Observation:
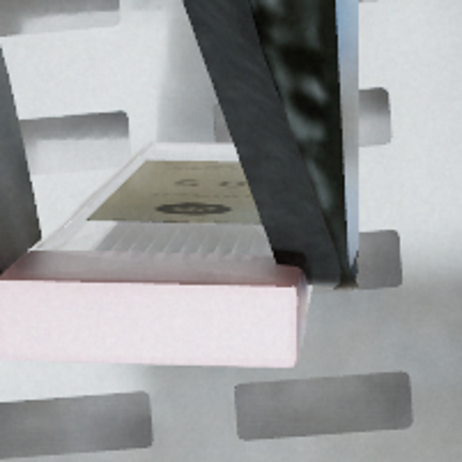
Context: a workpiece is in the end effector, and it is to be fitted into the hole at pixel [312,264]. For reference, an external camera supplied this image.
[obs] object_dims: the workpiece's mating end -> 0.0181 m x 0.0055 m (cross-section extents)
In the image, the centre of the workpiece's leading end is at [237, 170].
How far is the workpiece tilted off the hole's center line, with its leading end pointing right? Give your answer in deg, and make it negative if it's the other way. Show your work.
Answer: Leading end at [237, 170]
50 mm back along its center line: [185, 258]
If it were straight, that would be at [149, 75]
The difference has a component of 31.9 px right
At about 14.04 px/mm, that's 31.9 / 14.04 = 2.3 mm
Its back end leans asin(2.3 / 50) = 3° that way, so its leading end points left
So: -3

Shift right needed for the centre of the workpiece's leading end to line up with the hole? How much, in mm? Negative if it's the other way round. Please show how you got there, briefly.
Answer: Leading end at [237, 170], hole at [312, 264]
Gap along the axis ≈ 7.0 mm
Pushed straight in, it lands at [246, 180]
Its miss has a component of 66.2 px left
Scale that way ≈ 10.01 px/mm
Offset = 66.2 / 10.01 = 6.6 mm
So: +6.6

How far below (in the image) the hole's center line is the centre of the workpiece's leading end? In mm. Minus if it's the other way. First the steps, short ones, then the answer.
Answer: Leading end at [237, 170], hole at [312, 264]
Gap along the axis ≈ 7.0 mm
Pushed straight in, it lands at [246, 180]
Its miss has a component of 85.4 px up in the image
Scale that way ≈ 10.11 px/mm
Offset = 85.4 / 10.11 = 8.4 mm
So: -8.4

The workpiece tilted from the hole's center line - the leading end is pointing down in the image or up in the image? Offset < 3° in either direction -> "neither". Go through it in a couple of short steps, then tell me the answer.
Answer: Leading end at [237, 170]
50 mm back along its center line: [185, 258]
If it were straight, that would be at [149, 75]
The difference has a component of 180.0 px down in the image
At about 14.25 px/mm, that's 180.0 / 14.25 = 12.6 mm
Its back end leans asin(12.6 / 50) = 15° that way, so its leading end points up in the image
So: up

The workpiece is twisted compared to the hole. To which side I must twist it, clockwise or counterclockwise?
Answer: Counterclockwise

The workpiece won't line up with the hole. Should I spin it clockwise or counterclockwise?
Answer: Spin it 6° counterclockwise.

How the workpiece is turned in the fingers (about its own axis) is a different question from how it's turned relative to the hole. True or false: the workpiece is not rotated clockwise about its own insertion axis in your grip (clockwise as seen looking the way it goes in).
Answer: False

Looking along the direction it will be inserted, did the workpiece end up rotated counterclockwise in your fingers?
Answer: No
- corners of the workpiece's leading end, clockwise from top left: [143, 140], [332, 144], [331, 200], [144, 196]
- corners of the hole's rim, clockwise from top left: [222, 242], [399, 227], [404, 287], [226, 301]
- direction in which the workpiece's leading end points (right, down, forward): [0.03, -0.29, 0.96]
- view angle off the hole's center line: 7°
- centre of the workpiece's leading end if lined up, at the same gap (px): [306, 258]
